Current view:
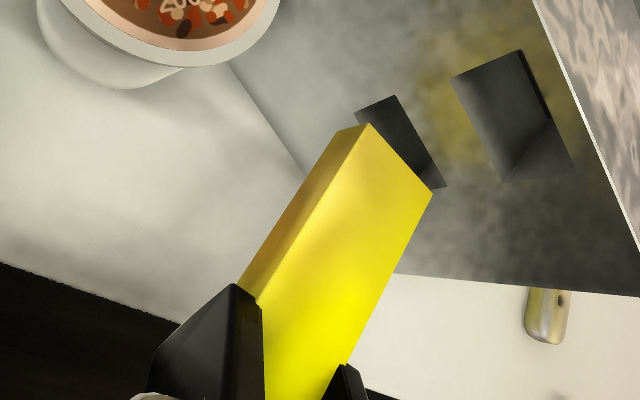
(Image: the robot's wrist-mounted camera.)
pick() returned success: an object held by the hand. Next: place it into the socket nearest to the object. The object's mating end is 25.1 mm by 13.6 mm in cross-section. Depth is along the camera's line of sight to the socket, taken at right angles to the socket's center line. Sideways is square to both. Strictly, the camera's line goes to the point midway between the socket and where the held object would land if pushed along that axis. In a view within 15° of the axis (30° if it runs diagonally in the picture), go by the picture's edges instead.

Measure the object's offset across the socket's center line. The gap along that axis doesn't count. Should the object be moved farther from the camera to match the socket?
Yes
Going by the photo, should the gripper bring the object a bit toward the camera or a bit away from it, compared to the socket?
A bit away from the camera, 4 mm.
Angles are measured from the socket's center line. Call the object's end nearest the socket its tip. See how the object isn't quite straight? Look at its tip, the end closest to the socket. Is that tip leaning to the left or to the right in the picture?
Left
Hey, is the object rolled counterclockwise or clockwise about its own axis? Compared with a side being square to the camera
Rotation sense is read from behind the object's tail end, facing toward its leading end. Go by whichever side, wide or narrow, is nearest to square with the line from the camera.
clockwise
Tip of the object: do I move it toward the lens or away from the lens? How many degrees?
Away from the lens, 8°
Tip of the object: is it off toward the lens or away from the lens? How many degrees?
Toward the lens, 8°
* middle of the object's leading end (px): (385, 160)
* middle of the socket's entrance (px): (399, 149)
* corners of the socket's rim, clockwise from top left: (351, 110), (395, 94), (449, 188), (402, 193)
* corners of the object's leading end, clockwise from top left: (334, 128), (371, 118), (437, 192), (397, 194)
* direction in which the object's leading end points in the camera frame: [0.50, -0.79, 0.36]
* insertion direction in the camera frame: [0.62, -0.62, 0.48]
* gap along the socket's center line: 9 mm
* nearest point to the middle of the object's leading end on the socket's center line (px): (380, 169)
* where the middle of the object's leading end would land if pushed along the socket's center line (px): (405, 139)
